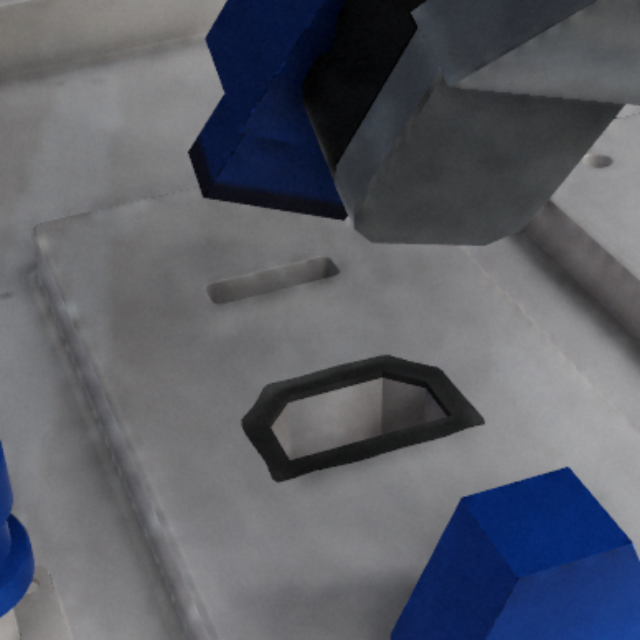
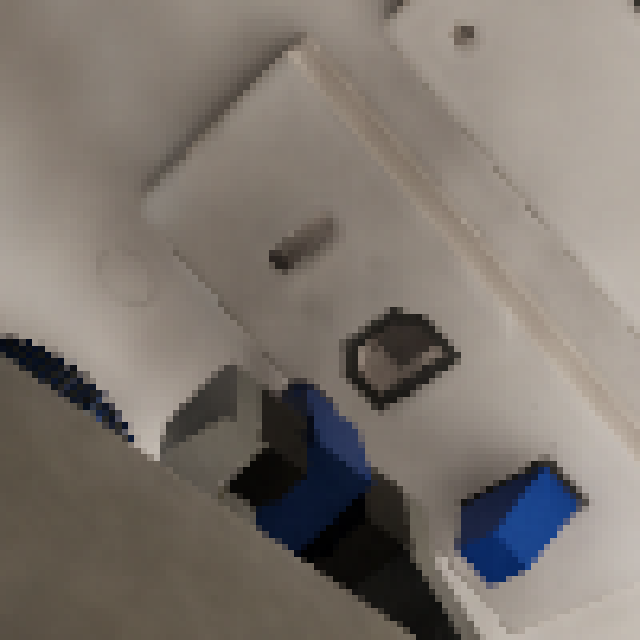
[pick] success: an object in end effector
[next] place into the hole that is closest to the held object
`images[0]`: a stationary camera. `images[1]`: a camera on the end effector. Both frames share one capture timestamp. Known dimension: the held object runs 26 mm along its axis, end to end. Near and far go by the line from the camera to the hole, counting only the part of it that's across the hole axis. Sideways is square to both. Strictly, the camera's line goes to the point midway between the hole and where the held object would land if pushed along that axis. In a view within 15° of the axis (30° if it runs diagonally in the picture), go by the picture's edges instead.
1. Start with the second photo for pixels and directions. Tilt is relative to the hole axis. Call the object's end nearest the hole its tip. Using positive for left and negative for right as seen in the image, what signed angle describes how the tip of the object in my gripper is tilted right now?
24.3°
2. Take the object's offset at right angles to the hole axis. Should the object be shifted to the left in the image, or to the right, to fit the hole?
It should be shifted to the right.
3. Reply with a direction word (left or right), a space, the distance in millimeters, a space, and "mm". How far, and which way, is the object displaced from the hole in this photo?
left 8 mm
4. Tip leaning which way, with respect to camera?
Away from the camera.
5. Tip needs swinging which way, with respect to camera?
Toward the camera.
